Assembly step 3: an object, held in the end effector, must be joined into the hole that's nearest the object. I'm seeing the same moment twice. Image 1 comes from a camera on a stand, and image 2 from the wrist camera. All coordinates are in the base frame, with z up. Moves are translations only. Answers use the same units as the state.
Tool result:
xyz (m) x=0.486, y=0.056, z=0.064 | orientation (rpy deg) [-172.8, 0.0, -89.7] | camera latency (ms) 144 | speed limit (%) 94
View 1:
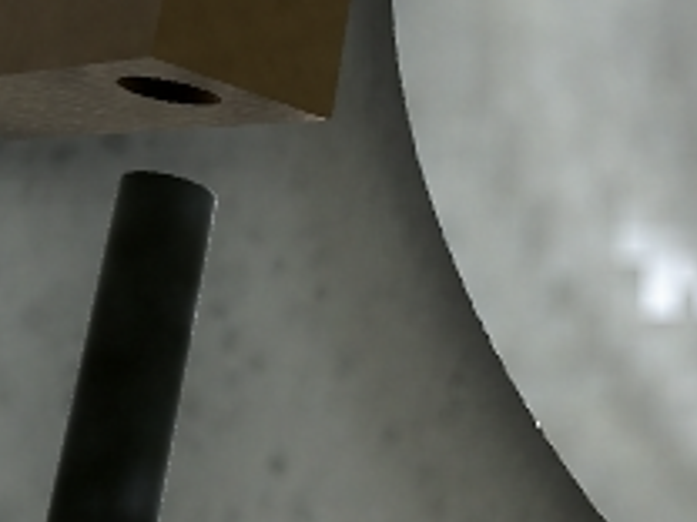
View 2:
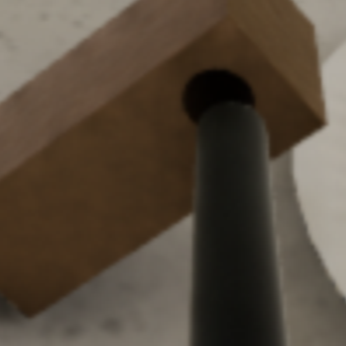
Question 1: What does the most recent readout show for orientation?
[-172.8, 0.0, -89.7]
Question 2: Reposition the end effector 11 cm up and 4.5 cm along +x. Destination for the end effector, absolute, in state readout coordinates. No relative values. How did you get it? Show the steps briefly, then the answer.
Now at x=0.486, y=0.056, z=0.064
Move by x=0.045, y=0.000, z=0.110
x: 0.486 + 0.045 = 0.531
y: 0.056 + 0.000 = 0.056
z: 0.064 + 0.110 = 0.174
So: x=0.531, y=0.056, z=0.174
